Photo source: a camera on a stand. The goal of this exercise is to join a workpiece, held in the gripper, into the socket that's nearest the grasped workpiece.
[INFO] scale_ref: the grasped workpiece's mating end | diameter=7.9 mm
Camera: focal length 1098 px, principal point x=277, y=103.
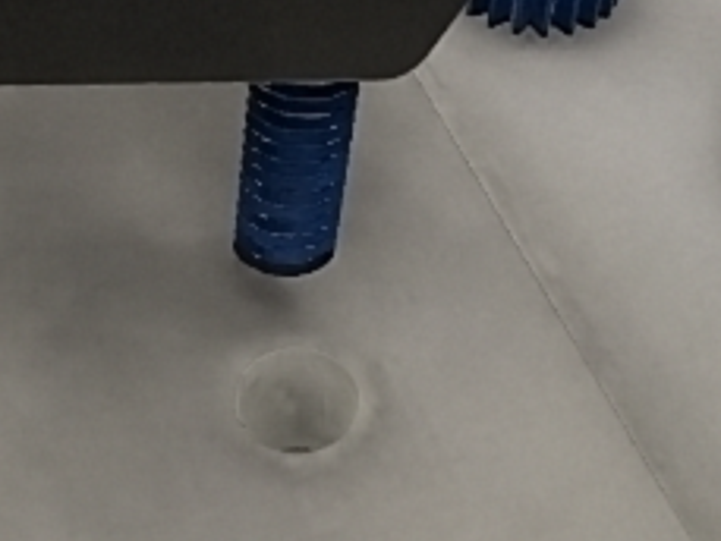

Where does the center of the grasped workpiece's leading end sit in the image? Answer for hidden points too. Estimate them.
x=284, y=246

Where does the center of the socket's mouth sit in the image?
x=296, y=397

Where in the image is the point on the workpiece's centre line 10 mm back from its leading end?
x=297, y=136

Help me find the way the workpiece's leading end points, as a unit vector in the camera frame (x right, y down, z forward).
[-0.09, 0.86, 0.49]

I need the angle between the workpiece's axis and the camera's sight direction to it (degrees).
53°

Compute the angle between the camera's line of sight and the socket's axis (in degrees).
35°

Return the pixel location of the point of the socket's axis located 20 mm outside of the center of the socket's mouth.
x=295, y=207

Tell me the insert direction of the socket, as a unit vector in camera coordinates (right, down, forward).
[0.01, 0.76, 0.64]

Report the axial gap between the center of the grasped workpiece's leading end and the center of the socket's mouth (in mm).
6 mm

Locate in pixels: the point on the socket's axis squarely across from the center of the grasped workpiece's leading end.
x=296, y=348

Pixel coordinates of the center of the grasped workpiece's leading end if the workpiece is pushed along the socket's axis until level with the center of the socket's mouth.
x=284, y=295

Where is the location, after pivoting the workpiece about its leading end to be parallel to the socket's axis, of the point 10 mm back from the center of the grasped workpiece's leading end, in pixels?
x=282, y=151

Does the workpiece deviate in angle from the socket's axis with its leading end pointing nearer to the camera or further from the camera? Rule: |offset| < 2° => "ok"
Nearer

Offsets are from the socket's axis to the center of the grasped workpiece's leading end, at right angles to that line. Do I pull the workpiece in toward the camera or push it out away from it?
Pull it in toward the camera, 10 mm.

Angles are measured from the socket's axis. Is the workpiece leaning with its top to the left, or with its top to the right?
Top to the right

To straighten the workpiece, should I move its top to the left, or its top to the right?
Top to the left

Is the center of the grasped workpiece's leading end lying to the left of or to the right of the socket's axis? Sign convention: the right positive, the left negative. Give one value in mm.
-1

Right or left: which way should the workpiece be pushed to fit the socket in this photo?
It should be pushed to the right.
